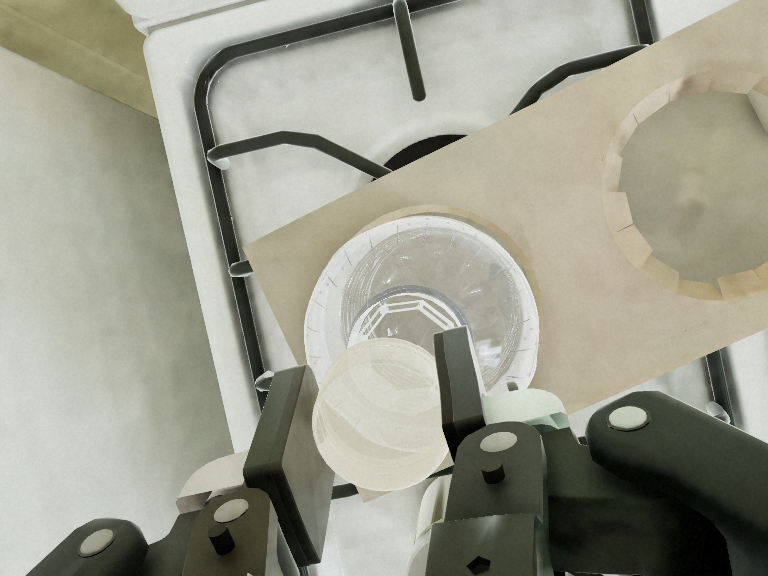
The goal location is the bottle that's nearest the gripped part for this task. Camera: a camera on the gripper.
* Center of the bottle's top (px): [406, 353]
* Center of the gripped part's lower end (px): [386, 402]
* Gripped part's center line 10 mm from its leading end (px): [383, 421]
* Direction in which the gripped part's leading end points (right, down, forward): [0.06, -0.21, 0.98]
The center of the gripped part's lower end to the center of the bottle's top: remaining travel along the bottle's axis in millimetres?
Hard to tell when looking along the axis: probably 0 to 6 mm. A side view would help.
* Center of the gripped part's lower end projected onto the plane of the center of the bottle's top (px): [388, 399]
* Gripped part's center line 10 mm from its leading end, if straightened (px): [380, 412]
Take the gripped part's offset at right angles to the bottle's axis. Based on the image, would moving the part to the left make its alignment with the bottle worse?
Yes
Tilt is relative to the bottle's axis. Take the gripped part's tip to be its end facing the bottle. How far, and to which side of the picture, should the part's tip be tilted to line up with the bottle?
3° to the right
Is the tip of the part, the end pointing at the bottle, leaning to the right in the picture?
No
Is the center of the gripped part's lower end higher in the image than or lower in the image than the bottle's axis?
Lower
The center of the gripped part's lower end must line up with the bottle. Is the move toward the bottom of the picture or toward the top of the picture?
Up
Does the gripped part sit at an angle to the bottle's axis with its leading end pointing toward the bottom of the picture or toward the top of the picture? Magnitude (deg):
10° up
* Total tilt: 11°
